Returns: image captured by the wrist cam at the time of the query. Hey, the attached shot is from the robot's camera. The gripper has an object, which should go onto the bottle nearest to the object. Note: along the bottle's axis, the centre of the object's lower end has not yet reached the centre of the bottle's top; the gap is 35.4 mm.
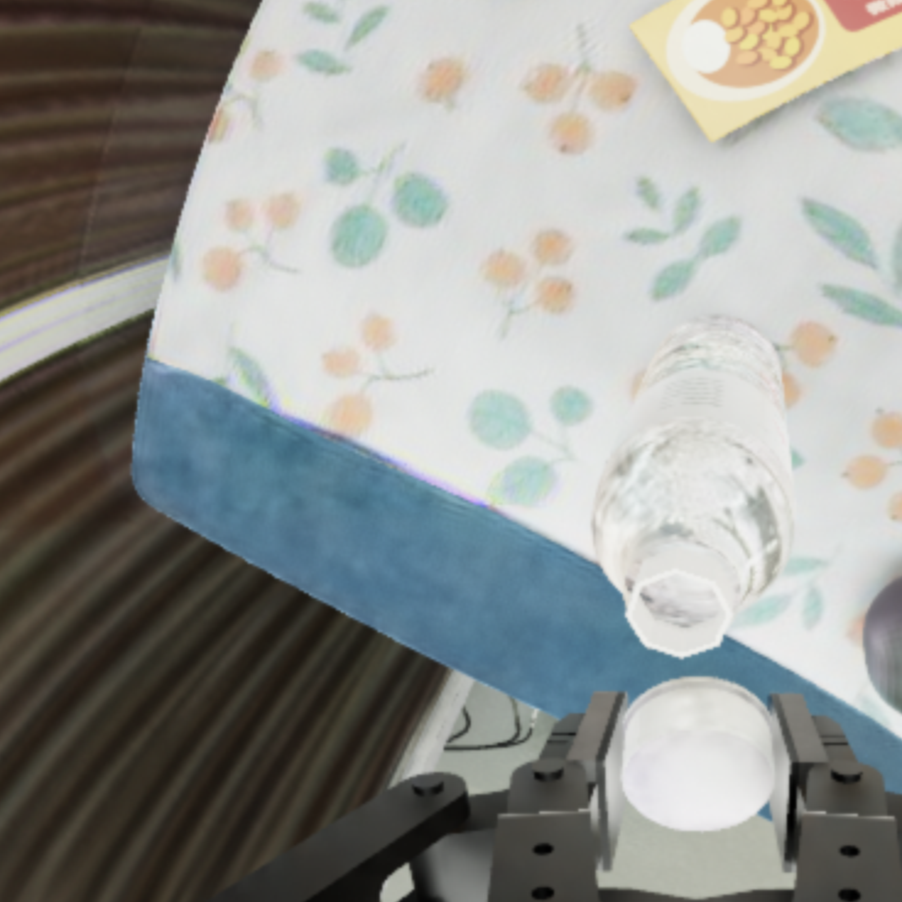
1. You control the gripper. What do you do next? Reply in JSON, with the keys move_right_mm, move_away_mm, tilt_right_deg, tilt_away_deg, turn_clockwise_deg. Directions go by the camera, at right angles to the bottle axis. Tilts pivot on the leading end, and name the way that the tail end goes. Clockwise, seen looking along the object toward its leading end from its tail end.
{"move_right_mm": -7.4, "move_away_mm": -4.8, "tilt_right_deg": -3, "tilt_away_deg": 0, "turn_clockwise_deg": 0}
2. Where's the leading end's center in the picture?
(698, 735)
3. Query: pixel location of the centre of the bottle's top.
(678, 615)
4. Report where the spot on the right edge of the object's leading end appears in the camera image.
(773, 740)
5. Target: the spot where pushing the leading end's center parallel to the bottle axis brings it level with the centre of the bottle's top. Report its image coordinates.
(707, 634)
